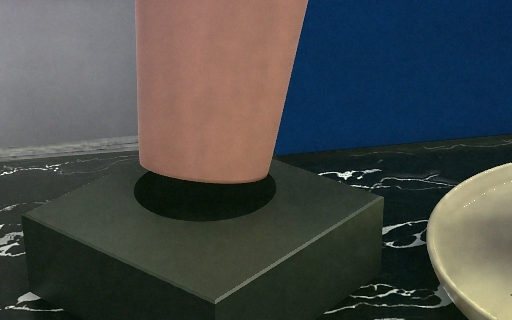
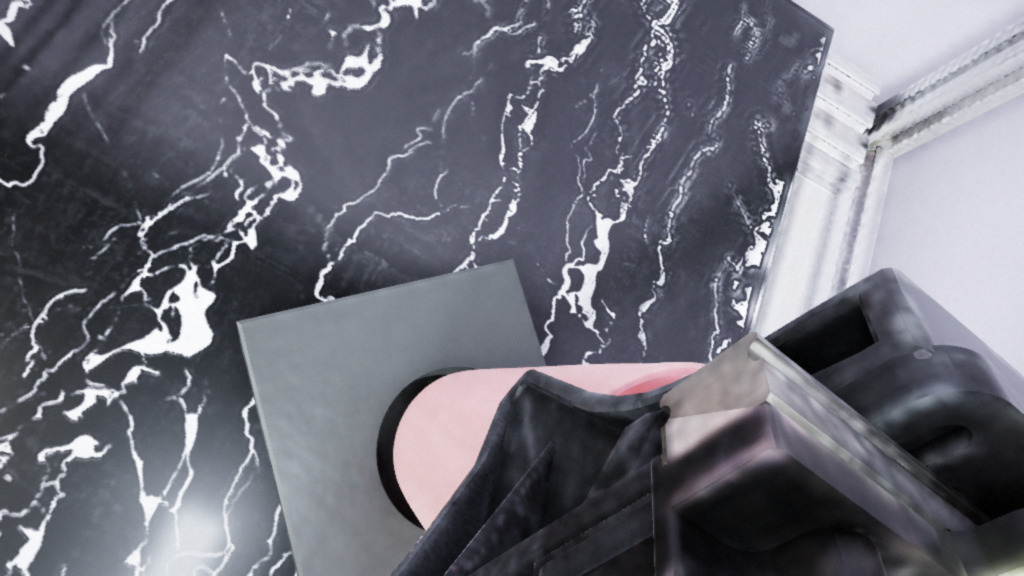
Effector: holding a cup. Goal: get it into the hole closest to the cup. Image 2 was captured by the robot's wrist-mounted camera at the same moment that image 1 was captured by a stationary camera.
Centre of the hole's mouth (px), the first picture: (205, 187)
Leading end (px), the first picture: (203, 168)
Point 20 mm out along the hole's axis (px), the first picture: (204, 149)
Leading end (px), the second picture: (467, 447)
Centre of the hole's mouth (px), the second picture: (460, 449)
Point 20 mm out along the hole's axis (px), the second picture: (473, 447)
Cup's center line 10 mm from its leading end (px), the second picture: (477, 452)
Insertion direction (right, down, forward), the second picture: [-0.32, 0.24, 0.92]
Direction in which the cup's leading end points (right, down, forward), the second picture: [-0.43, 0.01, 0.90]
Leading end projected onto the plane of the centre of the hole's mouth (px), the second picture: (460, 448)
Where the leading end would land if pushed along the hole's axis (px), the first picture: (204, 187)
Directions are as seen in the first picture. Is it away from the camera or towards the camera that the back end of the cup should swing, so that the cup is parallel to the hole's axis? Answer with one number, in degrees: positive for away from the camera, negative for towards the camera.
-13
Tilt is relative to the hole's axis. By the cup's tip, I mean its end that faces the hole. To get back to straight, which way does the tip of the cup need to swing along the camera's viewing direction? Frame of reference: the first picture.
Away from the camera
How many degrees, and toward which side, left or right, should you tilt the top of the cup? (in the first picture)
8 degrees, left
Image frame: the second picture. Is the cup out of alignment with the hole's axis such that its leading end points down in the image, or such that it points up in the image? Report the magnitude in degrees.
13° up
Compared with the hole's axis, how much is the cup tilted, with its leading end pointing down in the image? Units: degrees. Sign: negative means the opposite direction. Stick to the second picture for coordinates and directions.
-13
